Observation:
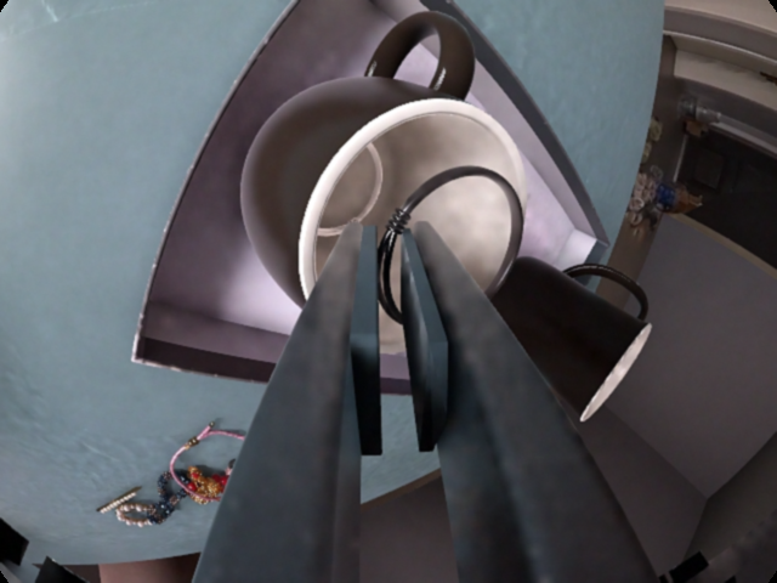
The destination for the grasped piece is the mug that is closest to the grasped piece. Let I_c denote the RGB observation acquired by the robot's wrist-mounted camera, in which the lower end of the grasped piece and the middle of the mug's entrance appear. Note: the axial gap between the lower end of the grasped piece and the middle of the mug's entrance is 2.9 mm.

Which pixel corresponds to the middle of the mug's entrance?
(438, 243)
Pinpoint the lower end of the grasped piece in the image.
(451, 253)
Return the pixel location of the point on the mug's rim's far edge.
(495, 281)
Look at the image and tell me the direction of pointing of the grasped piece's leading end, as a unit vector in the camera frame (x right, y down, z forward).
[-0.48, -0.49, 0.72]
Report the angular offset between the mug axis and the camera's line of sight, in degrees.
46°
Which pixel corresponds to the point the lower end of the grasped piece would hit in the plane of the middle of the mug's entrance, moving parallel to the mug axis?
(444, 248)
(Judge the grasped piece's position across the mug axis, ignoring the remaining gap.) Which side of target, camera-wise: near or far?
Far.
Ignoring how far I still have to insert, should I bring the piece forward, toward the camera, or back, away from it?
I should bring it forward.
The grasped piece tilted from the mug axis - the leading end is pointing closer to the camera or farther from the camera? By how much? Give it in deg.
farther, 1°
